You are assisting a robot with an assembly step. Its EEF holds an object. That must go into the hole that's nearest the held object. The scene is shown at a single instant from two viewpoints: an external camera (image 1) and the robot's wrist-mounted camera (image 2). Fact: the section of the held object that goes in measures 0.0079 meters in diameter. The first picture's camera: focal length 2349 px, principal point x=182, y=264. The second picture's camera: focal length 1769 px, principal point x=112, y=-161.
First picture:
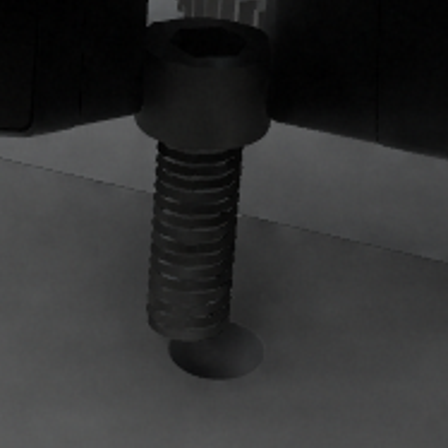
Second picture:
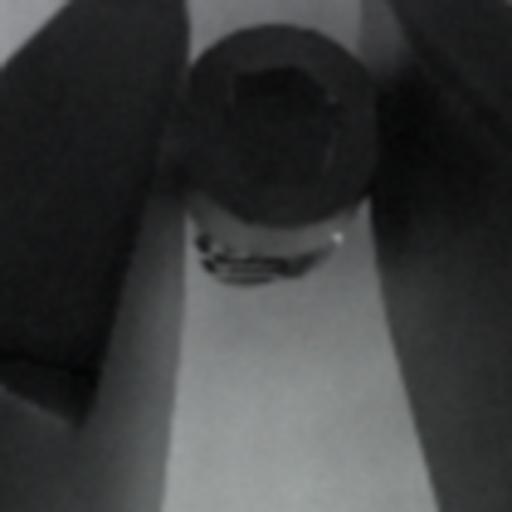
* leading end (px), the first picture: x=187, y=320
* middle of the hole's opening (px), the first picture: x=216, y=348
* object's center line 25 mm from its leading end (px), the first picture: x=205, y=74
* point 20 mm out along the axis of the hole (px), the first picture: x=227, y=174
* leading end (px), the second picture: x=245, y=233
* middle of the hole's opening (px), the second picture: x=281, y=214
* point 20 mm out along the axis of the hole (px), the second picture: x=304, y=188
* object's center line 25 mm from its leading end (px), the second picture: x=275, y=138
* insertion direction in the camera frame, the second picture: [0.02, 0.28, 0.96]
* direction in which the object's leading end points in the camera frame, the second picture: [0.00, 0.43, 0.90]
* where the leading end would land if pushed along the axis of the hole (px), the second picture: x=241, y=237
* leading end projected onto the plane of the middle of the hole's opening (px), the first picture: x=185, y=358
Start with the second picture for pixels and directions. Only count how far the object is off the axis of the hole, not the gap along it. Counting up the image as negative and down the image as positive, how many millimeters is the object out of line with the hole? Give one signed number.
+1.7 mm
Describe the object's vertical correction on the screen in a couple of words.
Move it up
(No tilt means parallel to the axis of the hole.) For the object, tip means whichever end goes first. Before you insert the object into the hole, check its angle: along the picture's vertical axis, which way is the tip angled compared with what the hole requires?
Down
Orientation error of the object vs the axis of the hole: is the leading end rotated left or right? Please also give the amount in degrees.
left, 1°
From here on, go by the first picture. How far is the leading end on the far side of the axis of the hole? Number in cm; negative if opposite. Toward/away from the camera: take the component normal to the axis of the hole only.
-0.18
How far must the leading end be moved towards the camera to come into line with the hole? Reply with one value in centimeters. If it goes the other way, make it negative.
-0.18
